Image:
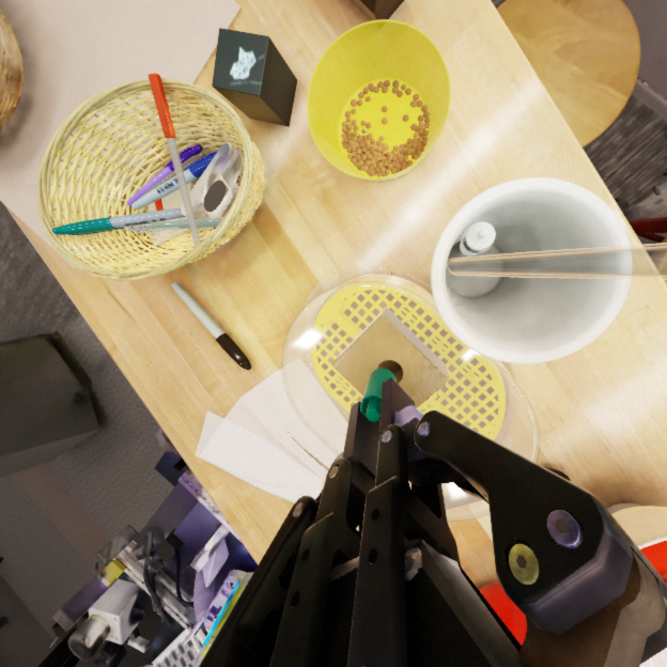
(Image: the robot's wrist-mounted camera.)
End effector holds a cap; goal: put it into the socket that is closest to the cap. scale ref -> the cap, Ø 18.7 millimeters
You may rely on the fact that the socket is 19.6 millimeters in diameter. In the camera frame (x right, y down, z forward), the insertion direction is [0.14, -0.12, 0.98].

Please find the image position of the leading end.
(382, 381)
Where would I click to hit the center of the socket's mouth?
(389, 372)
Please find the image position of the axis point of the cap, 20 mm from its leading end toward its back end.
(377, 398)
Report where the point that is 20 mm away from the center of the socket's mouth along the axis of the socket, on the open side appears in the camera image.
(386, 386)
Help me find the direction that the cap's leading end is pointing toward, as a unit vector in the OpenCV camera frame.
[0.15, -0.13, 0.98]
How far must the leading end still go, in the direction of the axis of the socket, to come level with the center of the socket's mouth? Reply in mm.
15.6 mm
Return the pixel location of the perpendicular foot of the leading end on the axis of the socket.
(387, 383)
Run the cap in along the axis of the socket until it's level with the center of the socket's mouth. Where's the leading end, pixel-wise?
(385, 371)
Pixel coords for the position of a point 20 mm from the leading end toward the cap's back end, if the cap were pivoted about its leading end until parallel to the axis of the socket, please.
(378, 398)
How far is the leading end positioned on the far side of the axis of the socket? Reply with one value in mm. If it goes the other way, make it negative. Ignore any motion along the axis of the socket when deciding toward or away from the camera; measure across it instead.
-0.4
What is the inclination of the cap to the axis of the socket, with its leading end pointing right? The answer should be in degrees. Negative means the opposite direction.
0
